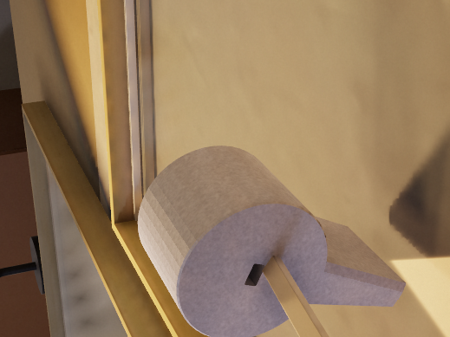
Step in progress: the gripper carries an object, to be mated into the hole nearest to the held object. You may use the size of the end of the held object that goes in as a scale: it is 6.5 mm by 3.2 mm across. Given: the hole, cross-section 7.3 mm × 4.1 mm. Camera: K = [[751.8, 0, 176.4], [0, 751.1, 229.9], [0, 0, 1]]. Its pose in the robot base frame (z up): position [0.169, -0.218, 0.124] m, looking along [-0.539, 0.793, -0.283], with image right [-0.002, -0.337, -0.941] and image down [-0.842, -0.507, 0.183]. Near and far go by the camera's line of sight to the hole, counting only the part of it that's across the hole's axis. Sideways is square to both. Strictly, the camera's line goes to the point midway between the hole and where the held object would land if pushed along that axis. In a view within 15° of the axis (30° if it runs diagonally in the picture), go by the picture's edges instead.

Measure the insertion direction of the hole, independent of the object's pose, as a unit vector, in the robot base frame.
[0.00, 1.00, 0.00]
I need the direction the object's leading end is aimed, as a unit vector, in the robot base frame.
[-0.05, 0.99, -0.12]
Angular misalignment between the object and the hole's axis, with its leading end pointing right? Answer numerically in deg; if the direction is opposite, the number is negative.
4
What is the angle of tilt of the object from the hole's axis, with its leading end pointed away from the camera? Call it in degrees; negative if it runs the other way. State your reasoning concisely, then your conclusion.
Leading end at (271, 265)
30 mm back along its center line: (310, 327)
If it were straight, that would be at (323, 329)
The difference has a component of 8.7 px toward the camera
At about 2.63 px/mm, that's 8.7 / 2.63 = 3.3 mm
Its rear end leans asin(3.3 / 30) = 6° that way, so its leading end points away from the camera
So: 6
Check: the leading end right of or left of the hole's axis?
Right
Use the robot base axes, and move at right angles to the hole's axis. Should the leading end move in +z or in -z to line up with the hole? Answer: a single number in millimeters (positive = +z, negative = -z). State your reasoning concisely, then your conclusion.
Move right ≈ -5.5 mm, along [0.55, 0.00, -0.84]
Move away from the camera ≈ -0.4 mm, along [-0.84, 0.00, -0.55]
z: -5.5 × -0.84 + -0.4 × -0.55 = 4.8 mm
So: 4.8
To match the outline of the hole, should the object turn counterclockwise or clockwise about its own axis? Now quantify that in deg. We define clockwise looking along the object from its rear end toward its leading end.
Counterclockwise, 10°
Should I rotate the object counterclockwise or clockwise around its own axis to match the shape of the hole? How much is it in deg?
Counterclockwise, 10°
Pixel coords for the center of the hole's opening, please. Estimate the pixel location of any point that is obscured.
(255, 275)
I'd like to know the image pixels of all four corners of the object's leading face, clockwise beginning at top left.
(272, 254), (281, 258), (270, 274), (261, 271)
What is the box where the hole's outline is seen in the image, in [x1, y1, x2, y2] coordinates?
[244, 263, 265, 286]
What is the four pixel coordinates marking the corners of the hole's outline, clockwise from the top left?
(254, 263), (265, 265), (255, 286), (244, 284)
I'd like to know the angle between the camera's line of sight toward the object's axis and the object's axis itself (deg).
38°
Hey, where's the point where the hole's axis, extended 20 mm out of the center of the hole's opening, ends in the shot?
(286, 316)
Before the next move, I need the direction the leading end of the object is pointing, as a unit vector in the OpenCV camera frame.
[-0.22, -0.48, 0.85]
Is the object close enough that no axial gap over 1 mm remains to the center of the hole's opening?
Yes
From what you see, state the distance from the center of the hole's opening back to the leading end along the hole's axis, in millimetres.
0.5 mm
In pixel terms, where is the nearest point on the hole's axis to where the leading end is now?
(255, 275)
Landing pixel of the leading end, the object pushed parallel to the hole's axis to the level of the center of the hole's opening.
(270, 264)
